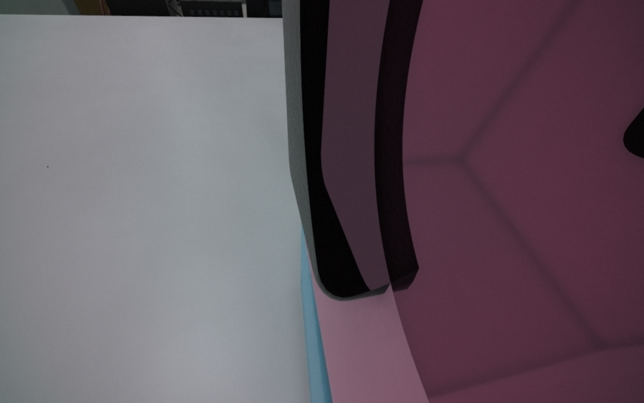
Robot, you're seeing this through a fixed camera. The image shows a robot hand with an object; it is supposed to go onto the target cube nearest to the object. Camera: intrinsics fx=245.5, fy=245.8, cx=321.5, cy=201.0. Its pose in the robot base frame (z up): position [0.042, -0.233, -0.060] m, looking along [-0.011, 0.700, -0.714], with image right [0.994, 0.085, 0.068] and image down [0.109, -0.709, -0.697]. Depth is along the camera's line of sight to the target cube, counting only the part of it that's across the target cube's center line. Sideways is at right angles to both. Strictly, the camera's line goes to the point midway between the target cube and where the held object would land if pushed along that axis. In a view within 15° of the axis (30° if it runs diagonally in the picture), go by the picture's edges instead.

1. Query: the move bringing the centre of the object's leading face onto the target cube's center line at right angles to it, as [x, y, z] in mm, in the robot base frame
[1.6, -4.7, 0.0]
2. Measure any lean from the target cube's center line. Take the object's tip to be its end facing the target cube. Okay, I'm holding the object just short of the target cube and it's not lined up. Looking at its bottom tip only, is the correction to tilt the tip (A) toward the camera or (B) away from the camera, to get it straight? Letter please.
A
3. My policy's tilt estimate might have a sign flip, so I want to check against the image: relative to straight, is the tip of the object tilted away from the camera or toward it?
The tip is tilted away from the camera.
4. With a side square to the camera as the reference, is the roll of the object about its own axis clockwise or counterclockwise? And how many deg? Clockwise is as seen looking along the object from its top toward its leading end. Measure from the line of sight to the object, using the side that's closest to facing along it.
clockwise, 33°
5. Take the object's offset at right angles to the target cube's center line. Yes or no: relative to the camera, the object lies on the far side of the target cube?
Yes
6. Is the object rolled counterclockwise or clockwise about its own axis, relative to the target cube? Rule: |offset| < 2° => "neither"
counterclockwise
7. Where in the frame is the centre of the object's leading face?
(419, 243)
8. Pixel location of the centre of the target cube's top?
(421, 270)
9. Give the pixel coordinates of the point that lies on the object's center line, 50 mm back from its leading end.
(618, 18)
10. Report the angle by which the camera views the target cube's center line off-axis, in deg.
38°
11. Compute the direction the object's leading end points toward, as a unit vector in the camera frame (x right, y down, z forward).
[-0.11, 0.61, 0.78]
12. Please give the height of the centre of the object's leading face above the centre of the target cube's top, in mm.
5.7 mm
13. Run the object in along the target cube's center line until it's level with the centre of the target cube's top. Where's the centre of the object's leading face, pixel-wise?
(412, 254)
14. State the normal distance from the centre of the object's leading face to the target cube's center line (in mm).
5.0 mm
